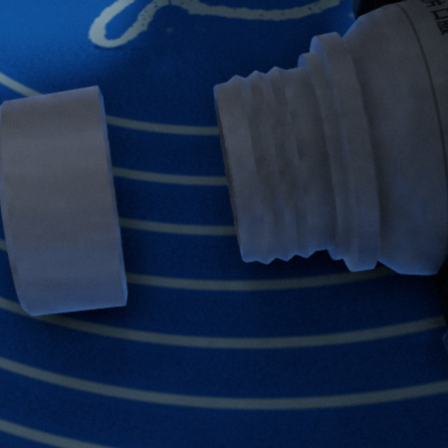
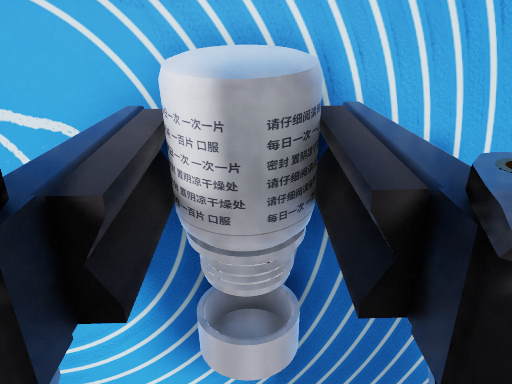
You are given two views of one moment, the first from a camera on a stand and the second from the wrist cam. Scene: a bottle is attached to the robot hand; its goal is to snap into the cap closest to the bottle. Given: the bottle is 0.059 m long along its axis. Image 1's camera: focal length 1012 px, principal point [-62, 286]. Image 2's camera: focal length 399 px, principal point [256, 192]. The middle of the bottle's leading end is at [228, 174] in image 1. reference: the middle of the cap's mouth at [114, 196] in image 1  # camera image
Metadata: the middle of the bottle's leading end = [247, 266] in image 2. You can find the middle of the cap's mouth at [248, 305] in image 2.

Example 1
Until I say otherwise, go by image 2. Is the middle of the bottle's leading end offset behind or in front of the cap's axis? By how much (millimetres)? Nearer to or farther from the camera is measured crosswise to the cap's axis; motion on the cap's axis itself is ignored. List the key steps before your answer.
Image 2: leading end at [247, 266], cap at [248, 305]
Image 1: leading end at [228, 174], cap at [114, 196]
Let g be the gap along the axis, d the offset away from image 2's camera, and s the offset to the right in image 2
s ≈ 0.1 mm
In image 2 it looks 10.9 mm out along the axis: 0.77 g + 0.64 d = 10.9
In image 1 it looks 15.8 mm out along the axis: 1.0 g = 15.8
Solving: g = 15.8 mm, d = -2.0 mm
So: 2.0 mm in front

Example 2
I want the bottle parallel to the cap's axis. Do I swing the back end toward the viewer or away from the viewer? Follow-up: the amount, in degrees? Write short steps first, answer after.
If it were straight, the bottle would be seen about 55° from end-on
It's seen about 50° from end-on
Its back end leans 55 - 50 = 5° toward the viewer, so its leading end points away from the viewer
So: 5 deg away
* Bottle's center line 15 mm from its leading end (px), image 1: [341, 153]
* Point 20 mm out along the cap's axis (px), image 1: [258, 176]
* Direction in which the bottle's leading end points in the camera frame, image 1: [-0.95, 0.16, 0.26]
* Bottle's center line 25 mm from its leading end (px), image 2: [245, 191]
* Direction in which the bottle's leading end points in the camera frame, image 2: [0.02, 0.87, 0.49]
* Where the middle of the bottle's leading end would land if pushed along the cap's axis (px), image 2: [248, 309]
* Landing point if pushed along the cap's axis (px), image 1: [114, 190]
